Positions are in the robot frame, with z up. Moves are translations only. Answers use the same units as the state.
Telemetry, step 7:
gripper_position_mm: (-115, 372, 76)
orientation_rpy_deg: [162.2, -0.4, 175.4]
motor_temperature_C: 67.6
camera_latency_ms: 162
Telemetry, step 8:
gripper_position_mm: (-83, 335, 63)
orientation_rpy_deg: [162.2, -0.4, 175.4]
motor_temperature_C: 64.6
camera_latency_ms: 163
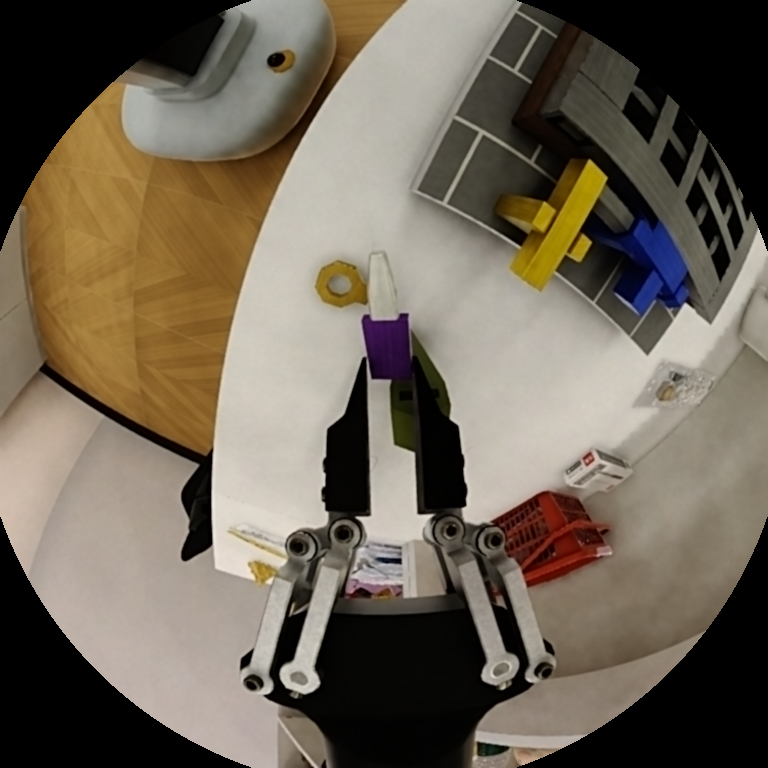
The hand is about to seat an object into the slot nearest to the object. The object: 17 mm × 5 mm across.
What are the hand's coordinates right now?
(-83, 335, 63)
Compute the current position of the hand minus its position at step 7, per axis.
(32, -37, -13)
